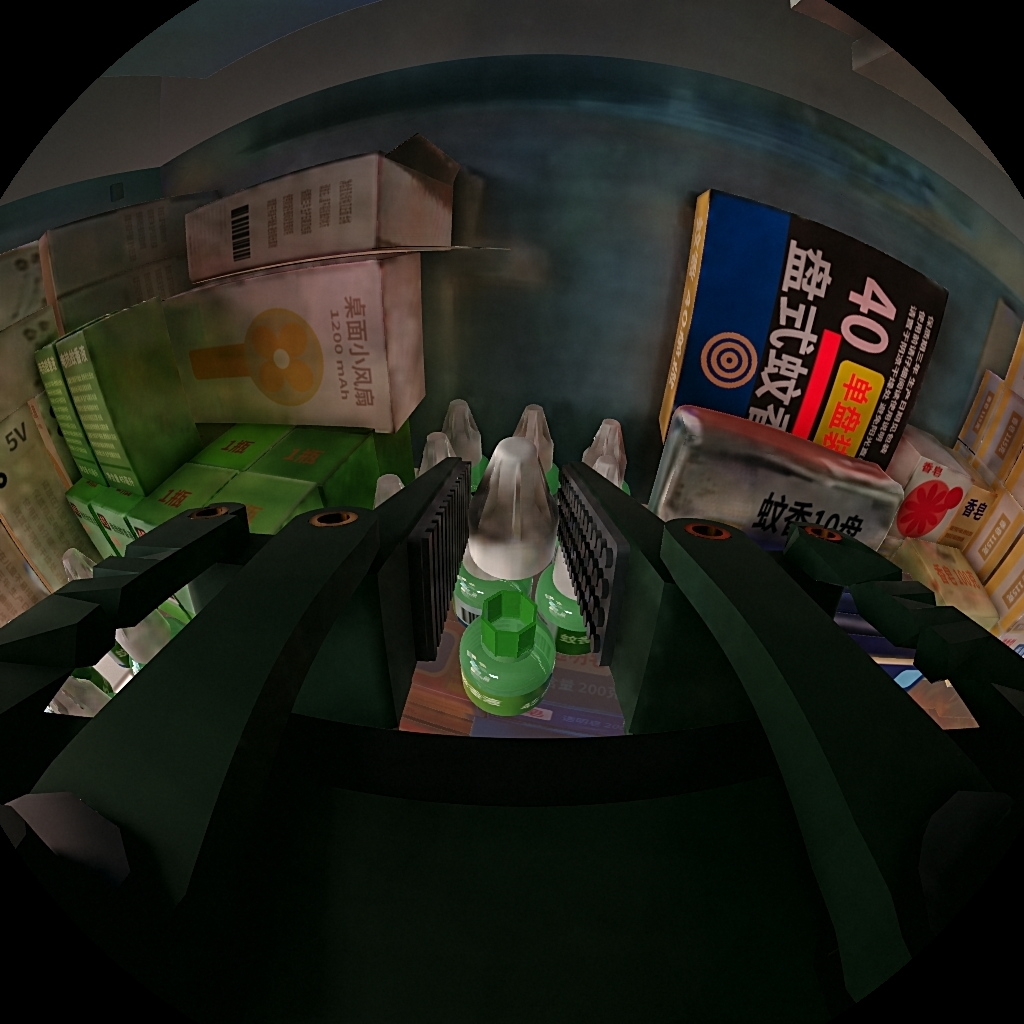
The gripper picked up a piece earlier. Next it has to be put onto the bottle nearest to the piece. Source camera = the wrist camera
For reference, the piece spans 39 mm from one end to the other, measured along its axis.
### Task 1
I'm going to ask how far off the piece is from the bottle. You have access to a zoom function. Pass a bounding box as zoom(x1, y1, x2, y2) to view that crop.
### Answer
zoom(320, 350, 690, 720)
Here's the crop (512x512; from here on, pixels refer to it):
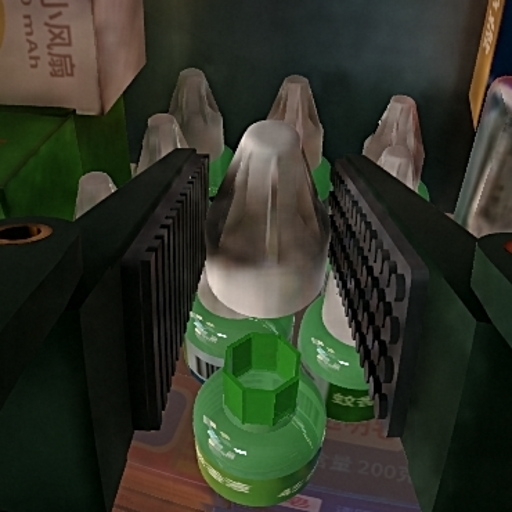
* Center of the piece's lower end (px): [265, 268]
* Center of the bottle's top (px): [262, 362]
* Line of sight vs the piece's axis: 37°
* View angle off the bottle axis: 37°
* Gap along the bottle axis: 32.6 mm
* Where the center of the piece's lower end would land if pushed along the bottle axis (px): [261, 355]
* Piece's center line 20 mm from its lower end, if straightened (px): [268, 197]
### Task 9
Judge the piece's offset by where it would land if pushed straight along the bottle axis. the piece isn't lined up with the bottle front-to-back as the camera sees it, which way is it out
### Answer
back, away from the camera
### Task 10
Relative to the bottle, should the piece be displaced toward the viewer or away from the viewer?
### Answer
Toward the viewer
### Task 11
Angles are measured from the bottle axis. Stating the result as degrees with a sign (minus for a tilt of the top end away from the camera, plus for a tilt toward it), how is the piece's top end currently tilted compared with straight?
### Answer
+9°
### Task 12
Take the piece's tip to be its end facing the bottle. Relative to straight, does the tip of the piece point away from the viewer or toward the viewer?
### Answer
away
